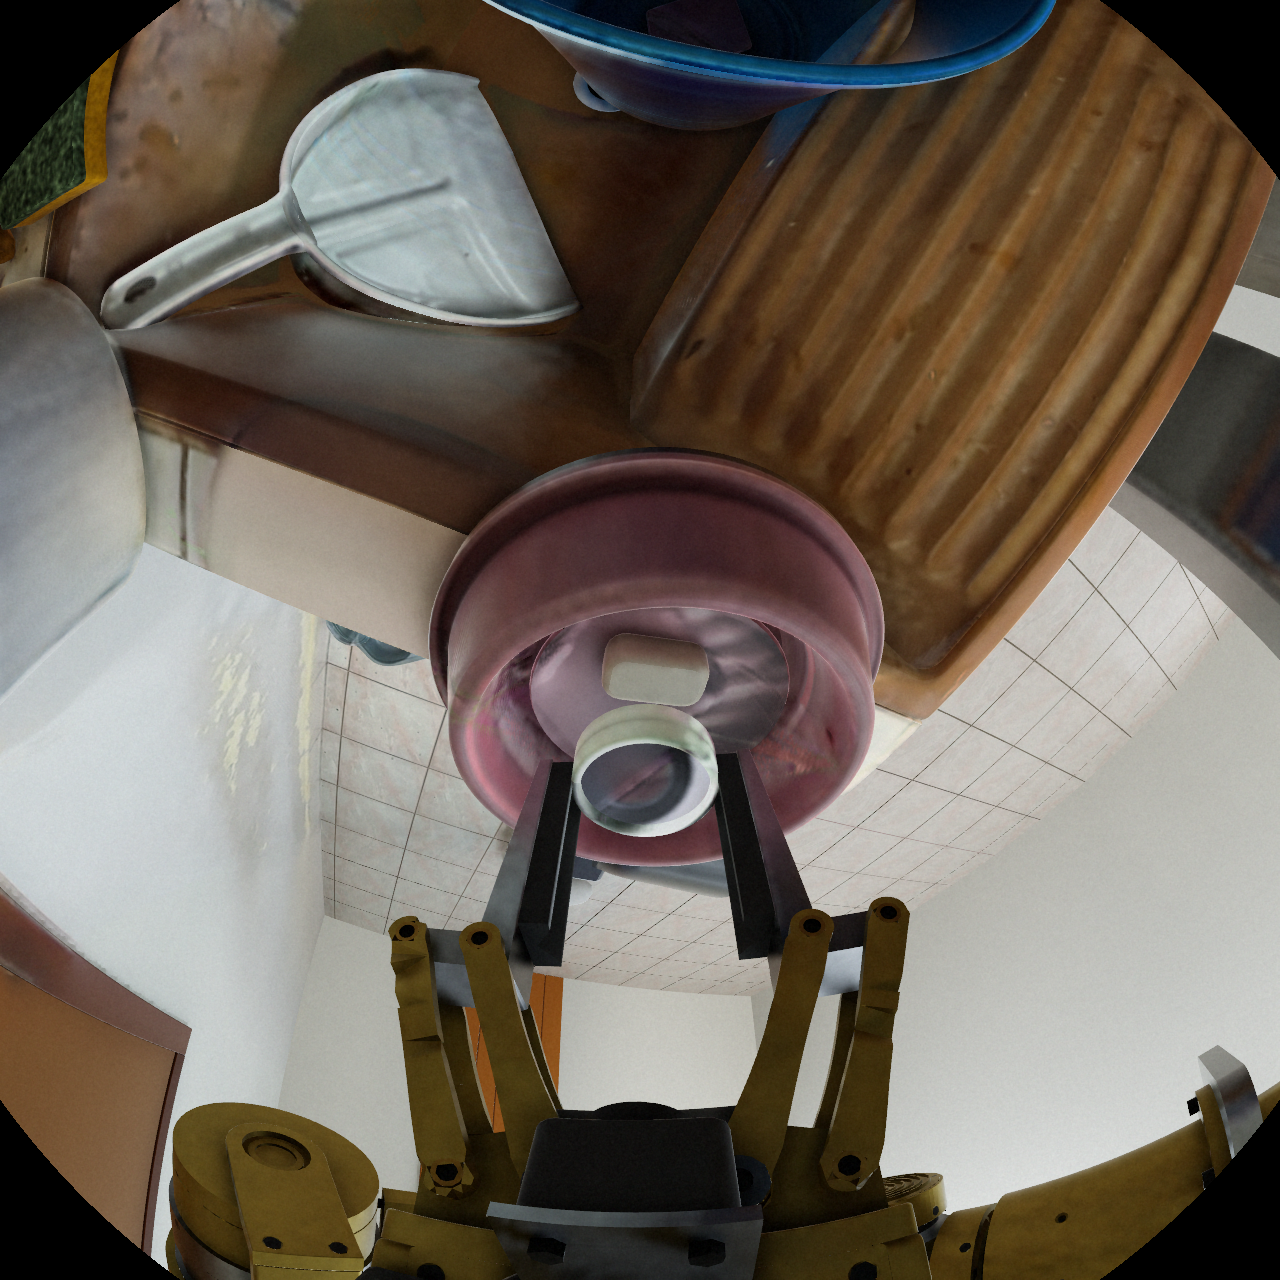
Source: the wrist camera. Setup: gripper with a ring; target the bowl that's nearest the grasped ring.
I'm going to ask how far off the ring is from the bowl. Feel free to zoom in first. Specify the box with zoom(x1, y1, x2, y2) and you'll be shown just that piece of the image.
zoom(310, 280, 1010, 980)
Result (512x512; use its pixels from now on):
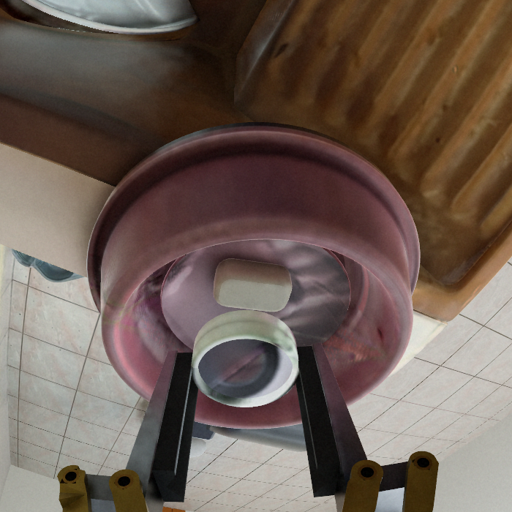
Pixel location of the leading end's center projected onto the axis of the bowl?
(260, 372)
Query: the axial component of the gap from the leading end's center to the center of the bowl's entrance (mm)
10 mm
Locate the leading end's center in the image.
(245, 349)
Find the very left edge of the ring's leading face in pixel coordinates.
(194, 350)
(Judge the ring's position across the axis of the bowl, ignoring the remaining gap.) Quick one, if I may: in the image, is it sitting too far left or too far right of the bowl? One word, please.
left
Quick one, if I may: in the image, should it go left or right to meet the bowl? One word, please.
right
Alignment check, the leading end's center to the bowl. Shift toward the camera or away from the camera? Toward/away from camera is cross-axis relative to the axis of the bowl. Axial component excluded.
Away
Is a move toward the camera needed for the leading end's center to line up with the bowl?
No
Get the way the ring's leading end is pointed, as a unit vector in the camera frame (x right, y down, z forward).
[0.00, -0.51, 0.86]
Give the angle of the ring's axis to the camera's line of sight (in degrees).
42.8°
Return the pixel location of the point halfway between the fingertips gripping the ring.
(245, 364)
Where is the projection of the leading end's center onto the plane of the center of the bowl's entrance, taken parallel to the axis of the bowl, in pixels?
(244, 334)
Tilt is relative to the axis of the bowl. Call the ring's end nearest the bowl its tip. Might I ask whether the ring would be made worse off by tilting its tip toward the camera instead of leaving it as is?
No
